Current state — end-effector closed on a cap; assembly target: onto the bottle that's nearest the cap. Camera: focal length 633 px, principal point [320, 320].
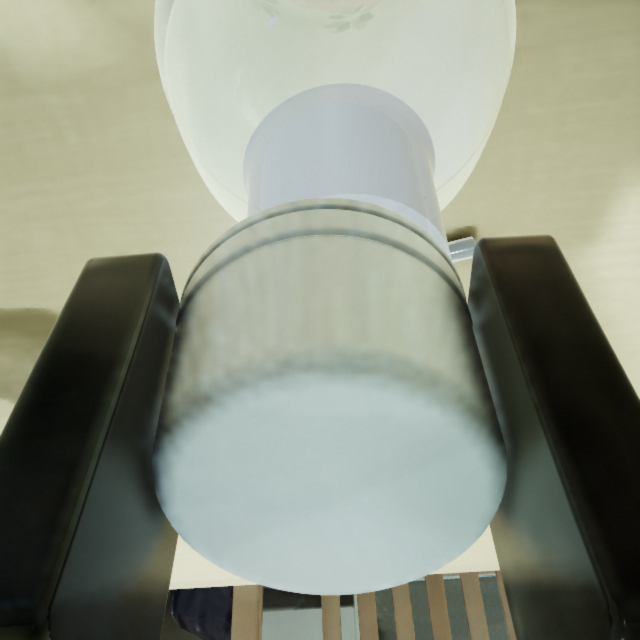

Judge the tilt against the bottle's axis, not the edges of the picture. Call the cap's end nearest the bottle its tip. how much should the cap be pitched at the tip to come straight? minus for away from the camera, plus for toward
+10.1°
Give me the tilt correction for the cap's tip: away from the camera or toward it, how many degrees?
Toward the camera, 10.1°
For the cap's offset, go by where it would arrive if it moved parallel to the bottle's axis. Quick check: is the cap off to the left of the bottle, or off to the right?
It's off to the left.
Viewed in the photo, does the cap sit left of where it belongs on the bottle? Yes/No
Yes
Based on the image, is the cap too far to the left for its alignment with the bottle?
Yes
